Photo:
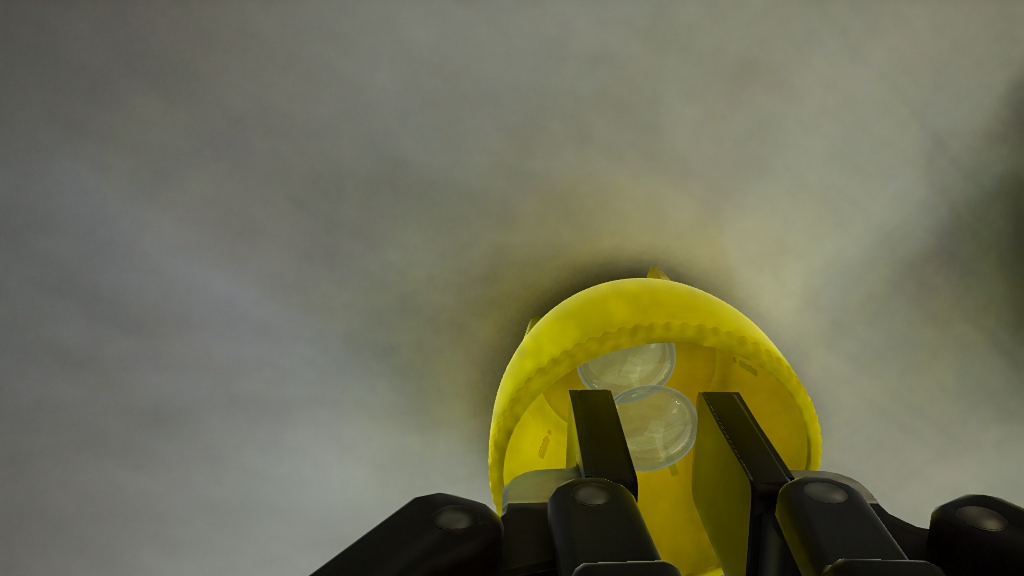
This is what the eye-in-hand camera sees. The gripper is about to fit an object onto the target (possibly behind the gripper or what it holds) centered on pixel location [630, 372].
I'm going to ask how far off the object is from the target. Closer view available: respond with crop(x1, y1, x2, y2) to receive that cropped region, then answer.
crop(550, 310, 730, 490)
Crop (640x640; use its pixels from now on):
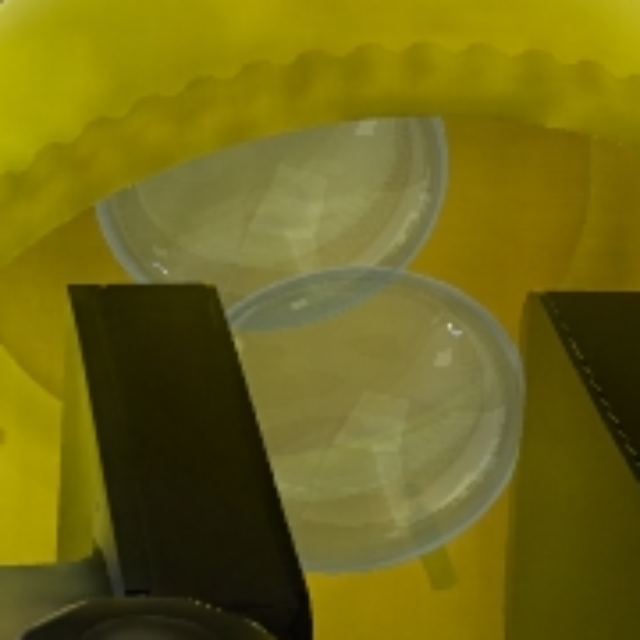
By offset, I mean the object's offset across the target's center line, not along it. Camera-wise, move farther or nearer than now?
Nearer
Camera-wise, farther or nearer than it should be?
Farther
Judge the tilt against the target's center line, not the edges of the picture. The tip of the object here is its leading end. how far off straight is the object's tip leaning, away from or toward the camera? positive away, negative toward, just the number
-9°
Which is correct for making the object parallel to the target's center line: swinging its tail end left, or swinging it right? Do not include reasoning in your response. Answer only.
Right
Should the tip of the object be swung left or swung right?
It should be swung left.
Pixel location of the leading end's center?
(337, 385)
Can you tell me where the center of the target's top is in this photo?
(284, 223)
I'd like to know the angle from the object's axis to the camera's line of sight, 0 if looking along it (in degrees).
47°
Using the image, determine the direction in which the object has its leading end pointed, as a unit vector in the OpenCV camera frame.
[-0.02, -0.62, 0.79]
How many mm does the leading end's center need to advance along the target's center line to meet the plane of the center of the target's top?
11.7 mm
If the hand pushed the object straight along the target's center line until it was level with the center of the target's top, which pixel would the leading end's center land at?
(302, 257)
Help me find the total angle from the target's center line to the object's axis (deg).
9°
